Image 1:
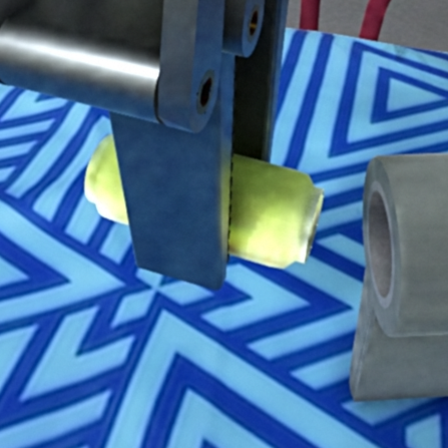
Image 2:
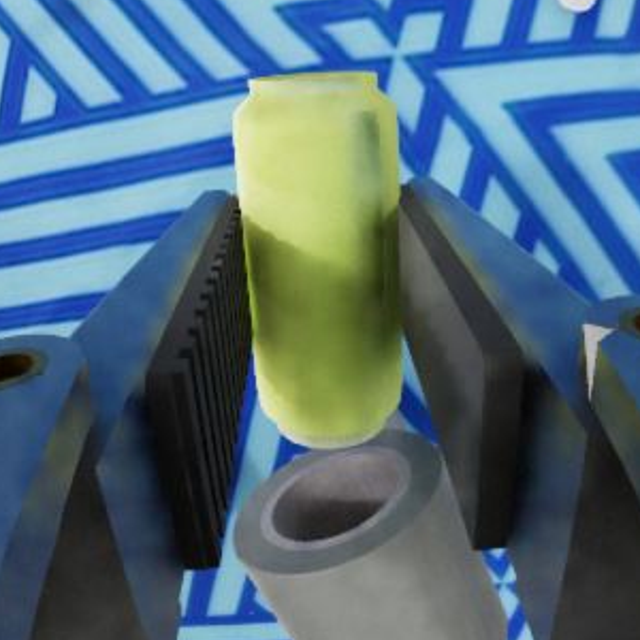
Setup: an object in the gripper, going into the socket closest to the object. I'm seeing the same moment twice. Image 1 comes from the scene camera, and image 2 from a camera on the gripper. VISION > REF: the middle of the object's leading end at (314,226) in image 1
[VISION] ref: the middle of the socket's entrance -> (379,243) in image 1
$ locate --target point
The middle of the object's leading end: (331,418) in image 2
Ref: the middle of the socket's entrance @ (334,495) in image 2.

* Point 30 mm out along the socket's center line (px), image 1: (252,248)
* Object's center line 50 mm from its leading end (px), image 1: (125,173)
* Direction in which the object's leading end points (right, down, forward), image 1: [0.96, 0.23, -0.17]
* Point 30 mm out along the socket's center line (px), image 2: (263,353)
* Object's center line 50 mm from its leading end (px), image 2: (314,117)
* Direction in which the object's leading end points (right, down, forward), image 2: [0.05, 0.94, 0.33]
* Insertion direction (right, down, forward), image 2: [0.39, 0.89, 0.25]
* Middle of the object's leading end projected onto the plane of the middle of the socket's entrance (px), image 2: (364,485)
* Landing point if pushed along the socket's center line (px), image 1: (374,223)
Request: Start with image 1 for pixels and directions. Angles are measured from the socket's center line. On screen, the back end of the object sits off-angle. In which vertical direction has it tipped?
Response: Up
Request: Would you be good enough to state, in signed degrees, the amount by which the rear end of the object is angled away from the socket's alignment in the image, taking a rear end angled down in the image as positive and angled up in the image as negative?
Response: -18°
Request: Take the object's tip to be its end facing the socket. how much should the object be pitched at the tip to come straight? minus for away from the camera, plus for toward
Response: -10°
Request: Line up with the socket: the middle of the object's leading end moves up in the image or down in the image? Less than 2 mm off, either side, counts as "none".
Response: Down
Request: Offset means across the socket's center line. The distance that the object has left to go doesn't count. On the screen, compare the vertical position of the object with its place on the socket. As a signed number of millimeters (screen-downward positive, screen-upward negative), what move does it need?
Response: +5 mm
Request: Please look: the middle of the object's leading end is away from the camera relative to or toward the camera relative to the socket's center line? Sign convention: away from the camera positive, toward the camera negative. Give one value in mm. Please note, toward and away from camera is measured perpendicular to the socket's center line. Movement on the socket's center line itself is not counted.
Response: +3
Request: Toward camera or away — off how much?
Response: 3 mm away from the camera.
